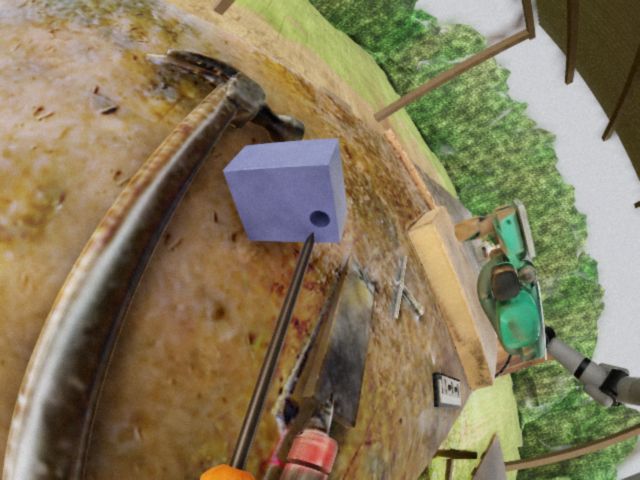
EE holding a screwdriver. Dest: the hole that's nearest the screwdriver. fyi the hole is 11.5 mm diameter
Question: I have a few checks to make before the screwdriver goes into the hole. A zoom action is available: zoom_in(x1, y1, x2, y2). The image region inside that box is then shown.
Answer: zoom_in(270, 190, 370, 290)
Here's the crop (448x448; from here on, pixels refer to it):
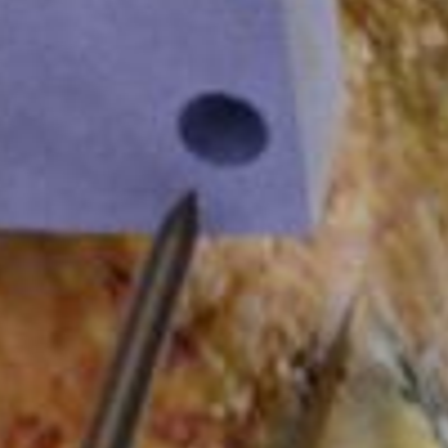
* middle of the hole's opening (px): [222, 130]
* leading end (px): [192, 192]
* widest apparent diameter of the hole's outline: 93 px
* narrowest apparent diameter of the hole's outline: 71 px
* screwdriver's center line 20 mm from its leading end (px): [155, 304]
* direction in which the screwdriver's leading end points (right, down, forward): [0.20, -0.67, 0.72]
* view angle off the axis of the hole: 40 degrees
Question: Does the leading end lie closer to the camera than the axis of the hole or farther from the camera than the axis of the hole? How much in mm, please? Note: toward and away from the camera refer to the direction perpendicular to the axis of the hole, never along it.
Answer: 10.7 mm farther
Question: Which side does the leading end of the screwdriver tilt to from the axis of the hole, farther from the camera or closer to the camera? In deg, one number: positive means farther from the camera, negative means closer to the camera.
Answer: 0
